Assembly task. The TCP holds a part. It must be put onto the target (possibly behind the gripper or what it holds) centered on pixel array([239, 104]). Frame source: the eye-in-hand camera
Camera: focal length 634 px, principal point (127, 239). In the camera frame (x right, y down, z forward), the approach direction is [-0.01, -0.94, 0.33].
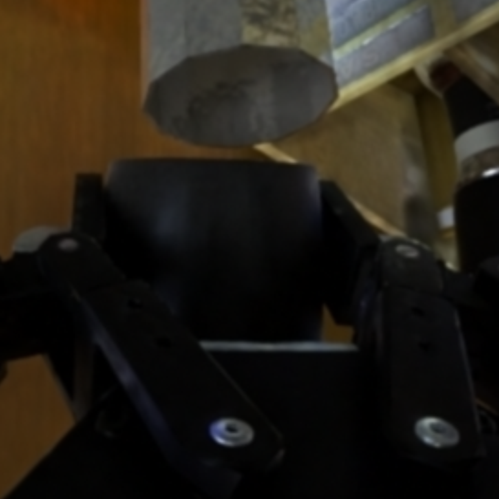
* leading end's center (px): (211, 162)
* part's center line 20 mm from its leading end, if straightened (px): (215, 238)
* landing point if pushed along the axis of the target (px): (207, 105)
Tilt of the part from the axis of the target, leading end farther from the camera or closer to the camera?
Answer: closer
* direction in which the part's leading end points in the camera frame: [0.03, -1.00, -0.08]
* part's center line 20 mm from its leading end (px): (208, 242)
